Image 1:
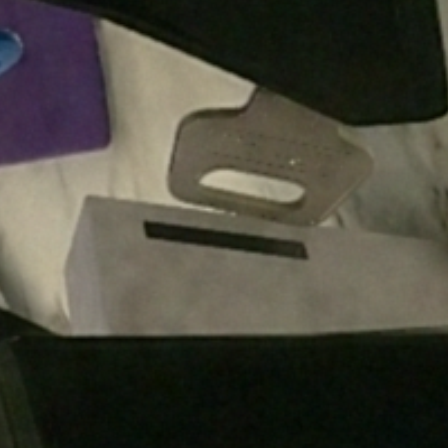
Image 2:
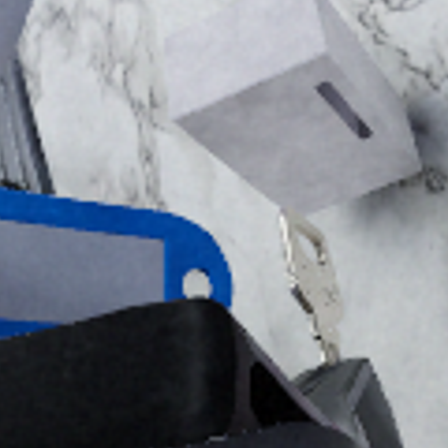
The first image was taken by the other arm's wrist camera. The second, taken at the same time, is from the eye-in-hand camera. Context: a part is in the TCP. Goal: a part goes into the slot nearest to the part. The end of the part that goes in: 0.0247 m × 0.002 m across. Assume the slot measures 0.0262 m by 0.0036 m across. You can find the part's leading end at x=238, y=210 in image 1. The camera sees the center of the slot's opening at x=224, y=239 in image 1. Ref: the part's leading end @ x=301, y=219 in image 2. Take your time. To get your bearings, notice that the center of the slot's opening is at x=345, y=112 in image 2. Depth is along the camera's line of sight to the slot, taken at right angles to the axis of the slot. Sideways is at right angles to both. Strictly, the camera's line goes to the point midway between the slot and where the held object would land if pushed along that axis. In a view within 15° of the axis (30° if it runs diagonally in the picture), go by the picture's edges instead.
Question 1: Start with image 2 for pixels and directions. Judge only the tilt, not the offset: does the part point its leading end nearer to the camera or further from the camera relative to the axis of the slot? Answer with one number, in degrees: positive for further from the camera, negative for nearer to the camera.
-4
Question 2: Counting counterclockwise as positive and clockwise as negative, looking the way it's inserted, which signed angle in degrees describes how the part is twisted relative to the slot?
-3°
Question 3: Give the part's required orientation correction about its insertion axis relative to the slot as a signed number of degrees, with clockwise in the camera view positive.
-3°
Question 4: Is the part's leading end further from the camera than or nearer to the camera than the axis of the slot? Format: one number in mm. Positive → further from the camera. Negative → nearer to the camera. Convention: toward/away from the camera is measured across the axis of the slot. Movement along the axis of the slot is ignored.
-2.3
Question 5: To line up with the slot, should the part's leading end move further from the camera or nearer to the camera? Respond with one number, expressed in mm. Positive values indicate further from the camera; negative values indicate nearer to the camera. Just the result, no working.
+2.3
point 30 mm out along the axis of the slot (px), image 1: x=272, y=126
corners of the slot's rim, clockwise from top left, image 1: x=141, y=219, x=303, y=241, x=310, y=261, x=145, y=238
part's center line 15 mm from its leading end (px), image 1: x=273, y=148
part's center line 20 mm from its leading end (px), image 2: x=321, y=311
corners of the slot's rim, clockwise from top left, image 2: x=313, y=86, x=328, y=80, x=374, y=134, x=360, y=140
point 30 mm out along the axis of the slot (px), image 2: x=374, y=231
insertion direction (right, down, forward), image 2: [-0.18, -0.78, 0.59]
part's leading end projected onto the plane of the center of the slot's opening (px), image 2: x=282, y=119
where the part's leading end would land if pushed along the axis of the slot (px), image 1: x=199, y=303
